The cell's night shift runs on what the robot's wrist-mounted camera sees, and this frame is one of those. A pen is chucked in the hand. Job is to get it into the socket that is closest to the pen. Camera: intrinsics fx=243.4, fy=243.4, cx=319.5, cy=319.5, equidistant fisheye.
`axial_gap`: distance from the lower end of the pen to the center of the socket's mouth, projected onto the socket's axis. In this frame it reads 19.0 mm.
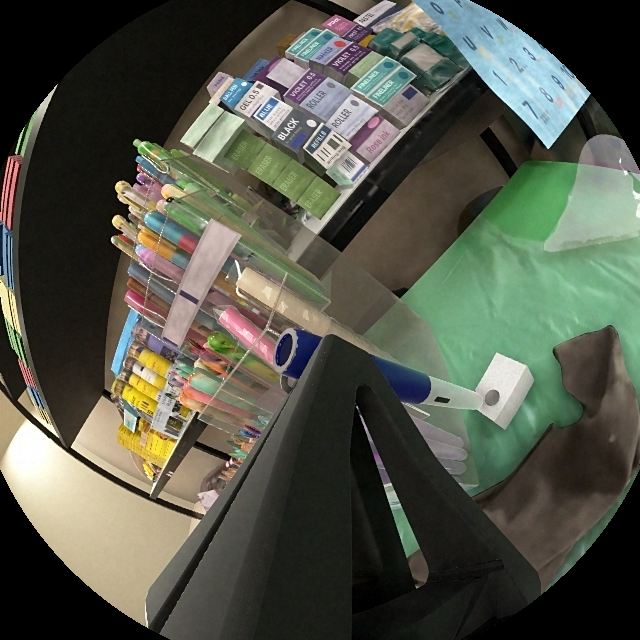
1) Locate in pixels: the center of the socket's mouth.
(492, 397)
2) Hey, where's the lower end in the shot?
(477, 401)
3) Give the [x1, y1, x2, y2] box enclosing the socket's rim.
[484, 389, 499, 405]
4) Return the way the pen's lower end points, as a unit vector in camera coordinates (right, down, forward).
[0.79, 0.33, 0.51]
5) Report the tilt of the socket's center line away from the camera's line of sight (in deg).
27
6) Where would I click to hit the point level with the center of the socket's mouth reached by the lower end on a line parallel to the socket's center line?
(486, 409)
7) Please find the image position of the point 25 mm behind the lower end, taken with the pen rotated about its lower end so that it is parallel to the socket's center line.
(461, 389)
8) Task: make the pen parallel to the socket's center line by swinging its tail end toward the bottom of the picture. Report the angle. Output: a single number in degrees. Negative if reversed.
-14
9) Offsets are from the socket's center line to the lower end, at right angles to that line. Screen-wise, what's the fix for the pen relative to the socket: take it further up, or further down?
Take it further up on the screen.
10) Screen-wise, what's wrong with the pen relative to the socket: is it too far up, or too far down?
It's too far down on the screen.
